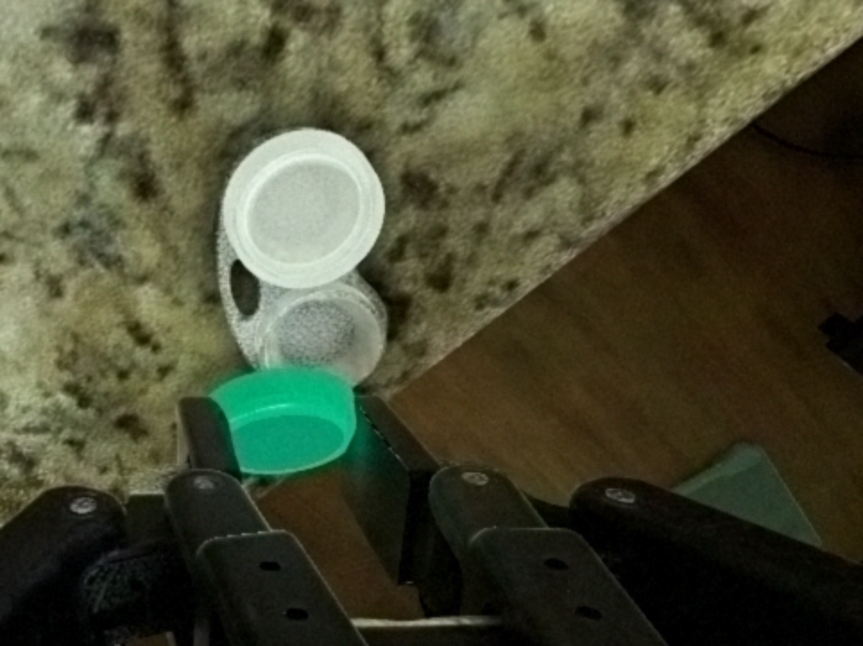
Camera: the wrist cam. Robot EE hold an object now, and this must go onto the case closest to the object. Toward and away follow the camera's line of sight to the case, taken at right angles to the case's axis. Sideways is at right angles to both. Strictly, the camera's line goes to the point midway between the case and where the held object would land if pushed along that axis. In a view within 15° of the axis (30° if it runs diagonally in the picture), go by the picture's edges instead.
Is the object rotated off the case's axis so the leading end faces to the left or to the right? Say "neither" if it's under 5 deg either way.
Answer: Right

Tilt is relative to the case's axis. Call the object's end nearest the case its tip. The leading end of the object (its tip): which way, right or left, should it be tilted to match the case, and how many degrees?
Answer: Left, 10.7°

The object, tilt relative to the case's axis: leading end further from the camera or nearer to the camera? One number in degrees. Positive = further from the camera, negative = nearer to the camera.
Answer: -23.5
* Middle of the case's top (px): (322, 348)
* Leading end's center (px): (276, 407)
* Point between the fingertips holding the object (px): (276, 437)
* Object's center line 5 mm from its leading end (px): (279, 428)
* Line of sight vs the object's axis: 61.2 deg
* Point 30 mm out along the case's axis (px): (360, 428)
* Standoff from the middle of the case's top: 16.4 mm
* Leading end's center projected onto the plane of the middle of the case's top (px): (262, 365)
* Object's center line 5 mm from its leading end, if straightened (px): (281, 421)
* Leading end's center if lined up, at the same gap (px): (341, 389)
